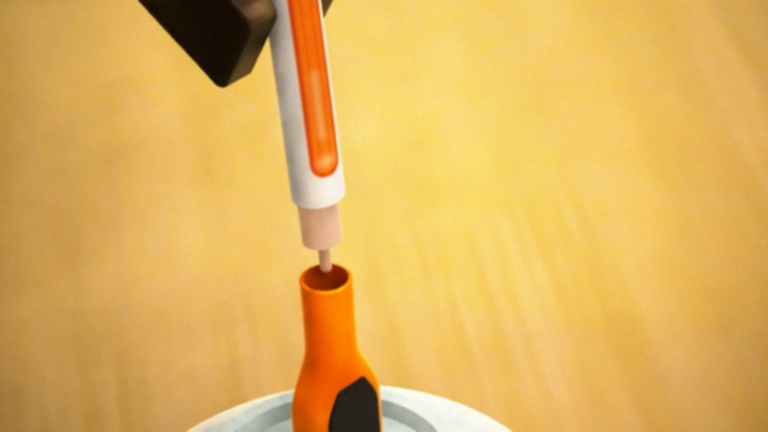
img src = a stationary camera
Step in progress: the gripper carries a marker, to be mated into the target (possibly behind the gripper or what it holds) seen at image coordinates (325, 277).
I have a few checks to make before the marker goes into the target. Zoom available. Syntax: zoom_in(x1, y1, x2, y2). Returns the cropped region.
zoom_in(240, 150, 420, 330)
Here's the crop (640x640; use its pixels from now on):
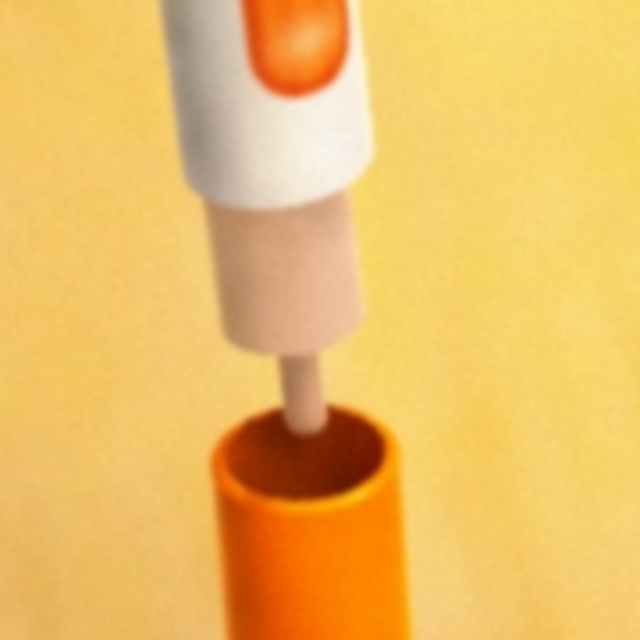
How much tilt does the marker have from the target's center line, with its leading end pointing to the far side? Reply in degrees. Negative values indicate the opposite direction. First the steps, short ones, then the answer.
If it were straight, the marker would be seen about 55° from end-on
It's seen about 58° from end-on
Its upper end leans 58 - 55 = 3° to the far side, so its leading end points to the near side
Answer: -3
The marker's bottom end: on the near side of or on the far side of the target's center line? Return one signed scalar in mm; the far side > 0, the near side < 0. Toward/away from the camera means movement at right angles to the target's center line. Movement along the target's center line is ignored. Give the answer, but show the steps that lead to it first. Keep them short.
Leading end at (308, 431), target at (305, 453)
Gap along the axis ≈ 1.4 mm
Pushed straight in, it lands at (310, 452)
Its miss has a component of 0.9 px to the far side
Scale that way ≈ 10.59 px/mm
Offset = 0.9 / 10.59 = 0.1 mm
Answer: 0.1
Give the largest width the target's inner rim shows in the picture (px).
162 px
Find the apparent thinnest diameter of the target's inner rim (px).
93 px
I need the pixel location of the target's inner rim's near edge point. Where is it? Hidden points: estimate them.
(308, 501)
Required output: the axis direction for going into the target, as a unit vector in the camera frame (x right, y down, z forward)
[0.05, 0.83, 0.56]
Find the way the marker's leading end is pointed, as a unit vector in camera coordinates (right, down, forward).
[0.11, 0.85, 0.52]
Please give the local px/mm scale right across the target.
18.4
